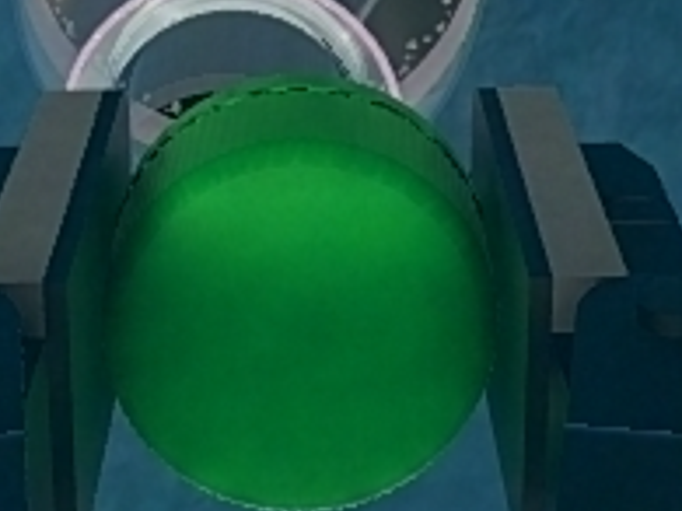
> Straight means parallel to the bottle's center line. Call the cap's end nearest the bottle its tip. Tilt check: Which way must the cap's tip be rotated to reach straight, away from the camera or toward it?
The tip must be rotated 3° toward the camera.
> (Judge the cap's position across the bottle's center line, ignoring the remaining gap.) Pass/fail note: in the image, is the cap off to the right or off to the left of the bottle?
Off to the right
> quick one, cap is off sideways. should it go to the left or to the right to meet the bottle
to the left
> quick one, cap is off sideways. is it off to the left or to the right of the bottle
to the right
